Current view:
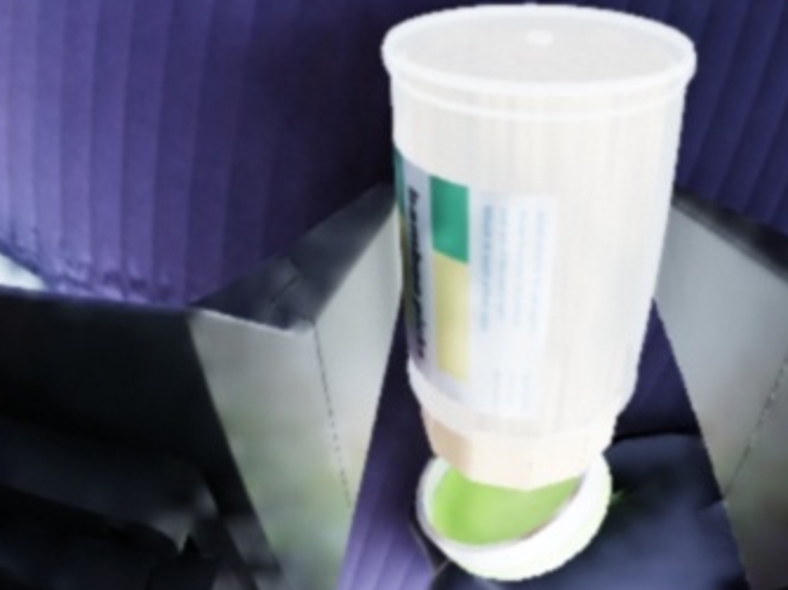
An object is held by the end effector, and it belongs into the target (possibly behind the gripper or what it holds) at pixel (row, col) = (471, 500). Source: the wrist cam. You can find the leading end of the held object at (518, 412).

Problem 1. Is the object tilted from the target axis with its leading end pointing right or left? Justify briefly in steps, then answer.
Leading end at (518, 412)
50 mm back along its center line: (533, 201)
If it were straight, that would be at (396, 220)
The difference has a component of 117.5 px right
At about 6.12 px/mm, that's 117.5 / 6.12 = 19.2 mm
Its back end leans asin(19.2 / 50) = 23° that way, so its leading end points left
So: left
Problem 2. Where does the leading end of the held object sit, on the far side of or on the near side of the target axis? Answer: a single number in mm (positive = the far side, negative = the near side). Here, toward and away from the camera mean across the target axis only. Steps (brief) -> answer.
Leading end at (518, 412), target at (500, 471)
Gap along the axis ≈ 20.5 mm
Pushed straight in, it lands at (555, 466)
Its miss has a component of 26.1 px to the near side
Scale that way ≈ 3.07 px/mm
Offset = 26.1 / 3.07 = 8.5 mm
So: -8.5
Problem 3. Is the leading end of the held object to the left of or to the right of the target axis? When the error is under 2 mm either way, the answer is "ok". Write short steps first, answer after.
Leading end at (518, 412), target at (500, 471)
Gap along the axis ≈ 20.5 mm
Pushed straight in, it lands at (555, 466)
Its miss has a component of 47.8 px right
Scale that way ≈ 4.4 px/mm
Offset = 47.8 / 4.4 = 10.9 mm
So: right
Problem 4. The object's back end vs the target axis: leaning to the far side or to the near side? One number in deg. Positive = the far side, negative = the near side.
-15
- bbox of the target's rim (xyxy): [423, 407, 581, 545]
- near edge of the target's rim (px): (537, 527)
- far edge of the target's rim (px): (470, 425)
